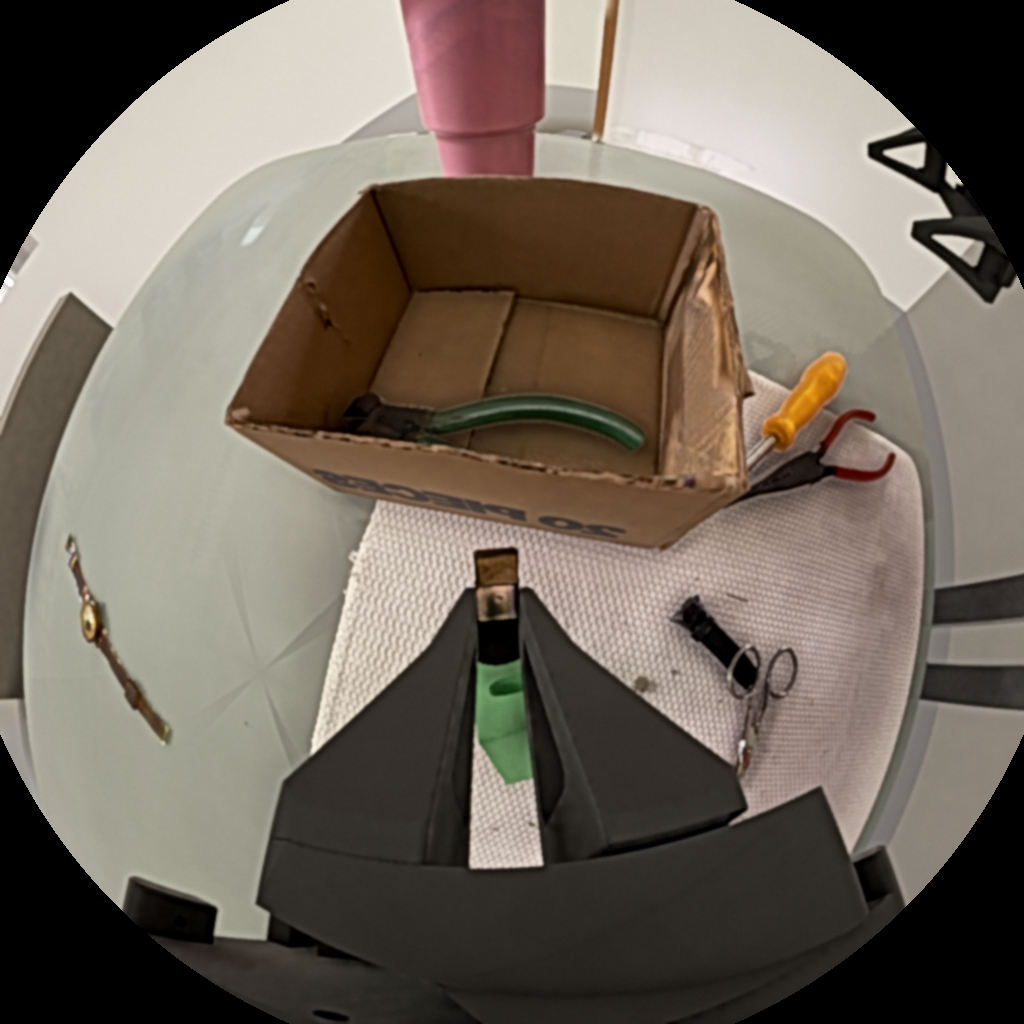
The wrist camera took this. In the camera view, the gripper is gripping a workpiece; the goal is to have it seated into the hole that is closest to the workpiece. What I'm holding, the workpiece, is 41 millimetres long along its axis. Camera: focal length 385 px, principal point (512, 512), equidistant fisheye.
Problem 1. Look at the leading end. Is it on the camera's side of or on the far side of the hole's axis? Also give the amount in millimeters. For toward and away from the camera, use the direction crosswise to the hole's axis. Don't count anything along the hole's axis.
far side, 6.1 mm
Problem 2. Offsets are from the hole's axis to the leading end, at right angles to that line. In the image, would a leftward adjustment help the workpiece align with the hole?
No
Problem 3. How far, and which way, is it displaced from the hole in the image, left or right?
4.6 mm left
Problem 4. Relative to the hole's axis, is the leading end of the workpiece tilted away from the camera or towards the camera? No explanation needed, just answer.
away
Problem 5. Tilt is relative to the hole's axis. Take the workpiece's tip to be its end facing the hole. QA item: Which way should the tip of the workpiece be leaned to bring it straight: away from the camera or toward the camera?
The tip should be leaned 4.8° toward the camera.
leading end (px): (500, 662)
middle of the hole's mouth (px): (523, 681)
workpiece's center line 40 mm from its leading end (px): (496, 552)
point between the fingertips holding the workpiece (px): (498, 602)
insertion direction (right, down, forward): [0.27, 0.89, 0.36]
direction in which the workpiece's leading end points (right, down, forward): [0.01, 0.92, 0.39]
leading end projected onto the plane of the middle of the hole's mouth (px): (505, 674)
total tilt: 15.0 degrees
